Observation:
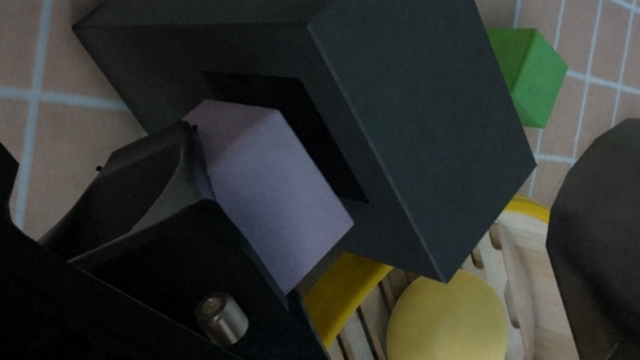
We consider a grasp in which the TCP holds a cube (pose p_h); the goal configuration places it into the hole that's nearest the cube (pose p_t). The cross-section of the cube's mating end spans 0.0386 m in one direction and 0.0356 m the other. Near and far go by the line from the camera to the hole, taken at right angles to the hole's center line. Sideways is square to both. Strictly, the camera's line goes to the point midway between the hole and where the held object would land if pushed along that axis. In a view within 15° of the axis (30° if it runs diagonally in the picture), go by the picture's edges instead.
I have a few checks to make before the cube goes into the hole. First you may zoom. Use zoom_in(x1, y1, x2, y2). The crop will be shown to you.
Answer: zoom_in(110, 20, 430, 340)
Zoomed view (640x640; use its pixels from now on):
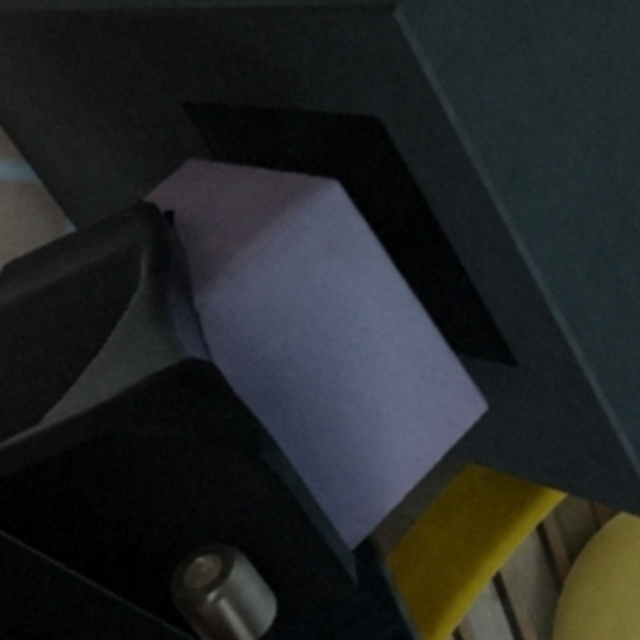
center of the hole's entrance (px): (343, 231)
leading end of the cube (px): (336, 274)
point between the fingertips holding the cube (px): (187, 354)
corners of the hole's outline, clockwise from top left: (175, 101), (378, 115), (520, 368), (316, 318)
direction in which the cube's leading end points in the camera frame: [0.66, -0.67, 0.35]
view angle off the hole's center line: 65.3°
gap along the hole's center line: 2.3 mm
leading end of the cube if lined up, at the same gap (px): (331, 243)
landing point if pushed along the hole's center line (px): (348, 262)
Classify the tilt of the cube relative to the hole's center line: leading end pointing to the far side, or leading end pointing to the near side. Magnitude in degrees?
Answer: 4.1° to the near side
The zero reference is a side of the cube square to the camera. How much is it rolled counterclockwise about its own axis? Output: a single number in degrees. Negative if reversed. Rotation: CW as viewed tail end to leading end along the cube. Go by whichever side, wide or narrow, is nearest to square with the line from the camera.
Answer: -26.2
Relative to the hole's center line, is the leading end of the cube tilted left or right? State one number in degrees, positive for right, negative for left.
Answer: 1.5
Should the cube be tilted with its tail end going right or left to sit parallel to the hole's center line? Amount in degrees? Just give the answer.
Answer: 1.5° right
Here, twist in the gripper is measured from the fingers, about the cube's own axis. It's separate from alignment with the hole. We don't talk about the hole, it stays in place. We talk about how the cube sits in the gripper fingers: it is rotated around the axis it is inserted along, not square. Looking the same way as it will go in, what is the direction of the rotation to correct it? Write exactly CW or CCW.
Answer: CW
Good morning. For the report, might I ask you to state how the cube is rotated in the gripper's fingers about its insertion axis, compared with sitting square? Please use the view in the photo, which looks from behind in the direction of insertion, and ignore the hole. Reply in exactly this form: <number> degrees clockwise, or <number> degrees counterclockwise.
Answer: 8.3 degrees counterclockwise
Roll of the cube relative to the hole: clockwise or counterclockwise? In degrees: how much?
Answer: 4.6° counterclockwise
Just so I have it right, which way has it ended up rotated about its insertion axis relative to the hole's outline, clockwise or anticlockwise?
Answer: Anticlockwise
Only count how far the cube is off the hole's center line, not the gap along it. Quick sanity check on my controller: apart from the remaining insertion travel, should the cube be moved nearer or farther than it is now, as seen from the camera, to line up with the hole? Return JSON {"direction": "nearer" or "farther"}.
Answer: {"direction": "nearer"}
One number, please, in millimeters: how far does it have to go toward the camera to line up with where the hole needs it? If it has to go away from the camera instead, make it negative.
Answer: +5.5 mm
